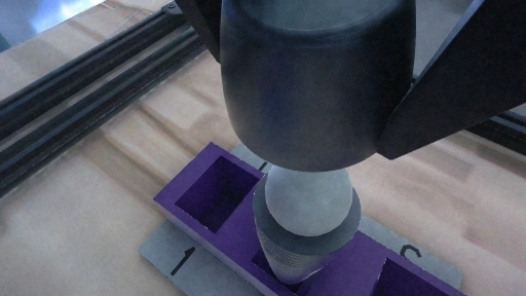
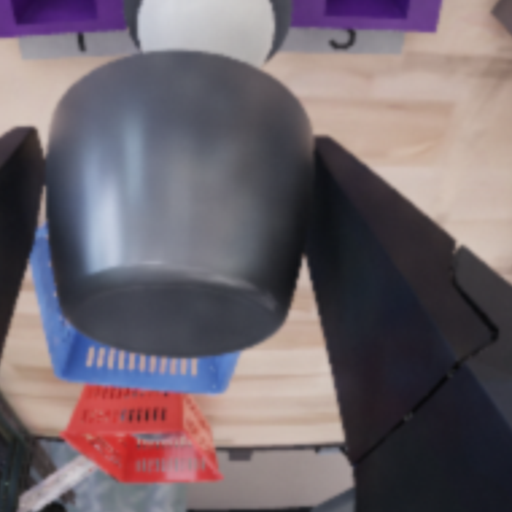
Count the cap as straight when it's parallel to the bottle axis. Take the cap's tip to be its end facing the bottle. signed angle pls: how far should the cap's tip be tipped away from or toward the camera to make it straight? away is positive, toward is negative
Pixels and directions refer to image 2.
+11°
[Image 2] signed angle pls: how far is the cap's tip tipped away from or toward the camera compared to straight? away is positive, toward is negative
-11°
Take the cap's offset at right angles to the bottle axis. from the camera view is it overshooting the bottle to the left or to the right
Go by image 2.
to the left
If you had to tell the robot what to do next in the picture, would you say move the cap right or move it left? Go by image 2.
I'd say move it right.
